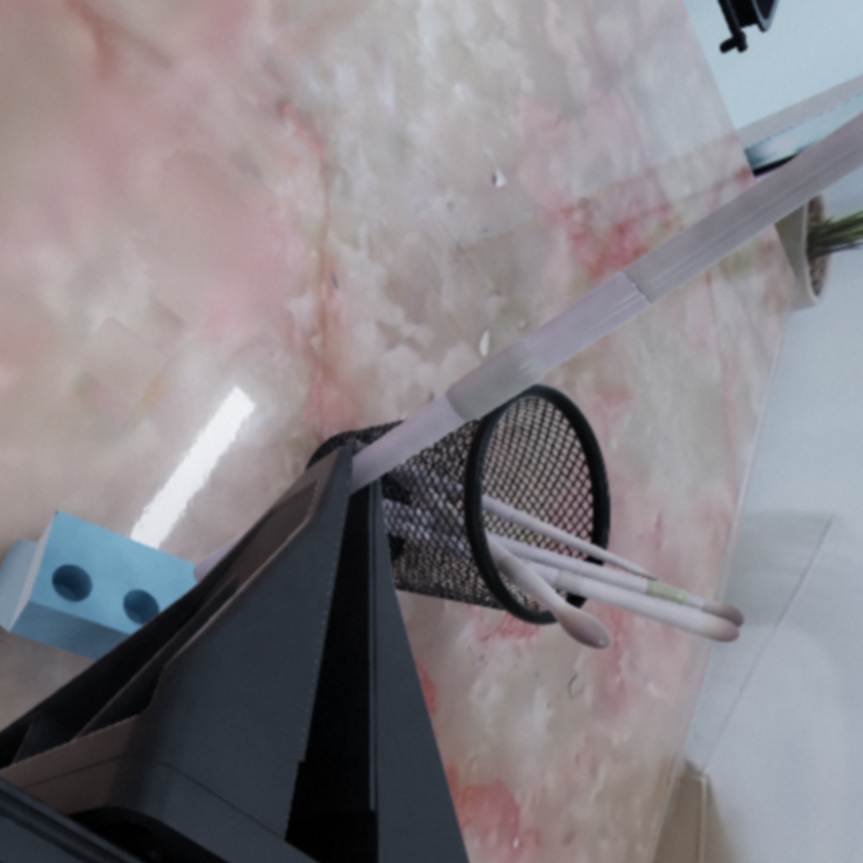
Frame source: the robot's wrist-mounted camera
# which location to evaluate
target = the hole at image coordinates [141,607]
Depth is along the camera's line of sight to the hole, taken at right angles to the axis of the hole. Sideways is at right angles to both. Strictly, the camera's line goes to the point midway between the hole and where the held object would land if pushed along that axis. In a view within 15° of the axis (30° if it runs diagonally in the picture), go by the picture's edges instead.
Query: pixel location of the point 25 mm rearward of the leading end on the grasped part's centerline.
[261, 536]

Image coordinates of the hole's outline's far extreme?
[152, 596]

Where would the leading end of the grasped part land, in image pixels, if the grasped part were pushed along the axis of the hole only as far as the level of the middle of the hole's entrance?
[168, 608]

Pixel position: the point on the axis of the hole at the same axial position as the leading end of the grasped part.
[170, 575]

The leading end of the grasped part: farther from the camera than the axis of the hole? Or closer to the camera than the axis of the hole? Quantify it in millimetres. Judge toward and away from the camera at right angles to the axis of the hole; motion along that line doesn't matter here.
6.5 mm farther

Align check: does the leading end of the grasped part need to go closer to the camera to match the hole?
Yes

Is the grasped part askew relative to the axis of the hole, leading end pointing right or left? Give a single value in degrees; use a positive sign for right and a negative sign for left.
-9.4
